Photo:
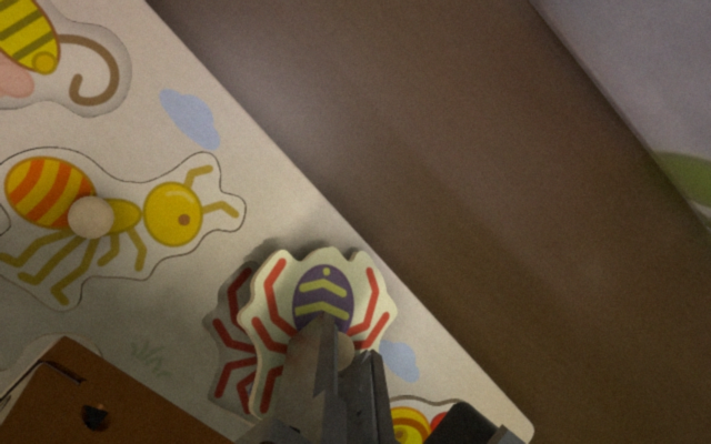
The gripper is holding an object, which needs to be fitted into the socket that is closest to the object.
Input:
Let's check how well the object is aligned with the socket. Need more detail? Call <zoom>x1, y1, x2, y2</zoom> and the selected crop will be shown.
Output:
<zoom>80, 64, 460, 444</zoom>
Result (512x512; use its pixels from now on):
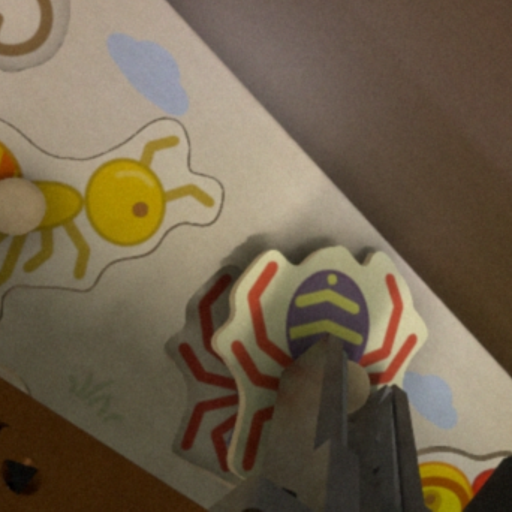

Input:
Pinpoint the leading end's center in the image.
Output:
(323, 367)

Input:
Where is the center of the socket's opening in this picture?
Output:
(278, 374)

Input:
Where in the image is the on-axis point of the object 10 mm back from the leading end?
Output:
(344, 368)

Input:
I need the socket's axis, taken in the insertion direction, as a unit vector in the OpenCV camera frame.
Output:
[-0.34, -0.17, 0.93]

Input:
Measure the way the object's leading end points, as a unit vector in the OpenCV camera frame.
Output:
[-0.54, 0.12, 0.83]

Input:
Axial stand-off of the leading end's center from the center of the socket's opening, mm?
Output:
16.1 mm

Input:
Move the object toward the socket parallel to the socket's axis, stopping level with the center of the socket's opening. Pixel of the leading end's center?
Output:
(306, 346)

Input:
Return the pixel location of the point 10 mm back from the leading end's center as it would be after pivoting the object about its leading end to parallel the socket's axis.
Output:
(335, 382)

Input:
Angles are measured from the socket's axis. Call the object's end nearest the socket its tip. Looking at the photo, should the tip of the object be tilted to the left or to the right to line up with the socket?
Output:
To the right.

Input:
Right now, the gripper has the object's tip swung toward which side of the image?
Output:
Left

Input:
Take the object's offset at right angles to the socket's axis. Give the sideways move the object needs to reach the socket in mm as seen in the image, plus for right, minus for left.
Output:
-7.7 mm

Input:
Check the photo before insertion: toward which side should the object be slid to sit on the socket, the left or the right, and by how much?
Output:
The left, 7.7 mm

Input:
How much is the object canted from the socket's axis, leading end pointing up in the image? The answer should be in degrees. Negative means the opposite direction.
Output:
-15.9

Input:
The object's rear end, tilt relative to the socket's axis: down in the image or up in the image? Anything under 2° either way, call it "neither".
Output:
up

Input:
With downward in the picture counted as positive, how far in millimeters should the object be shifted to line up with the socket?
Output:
+6.8 mm

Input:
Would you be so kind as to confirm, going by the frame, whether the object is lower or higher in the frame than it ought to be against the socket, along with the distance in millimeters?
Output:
Higher, 6.8 mm

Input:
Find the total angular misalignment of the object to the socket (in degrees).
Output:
21.3
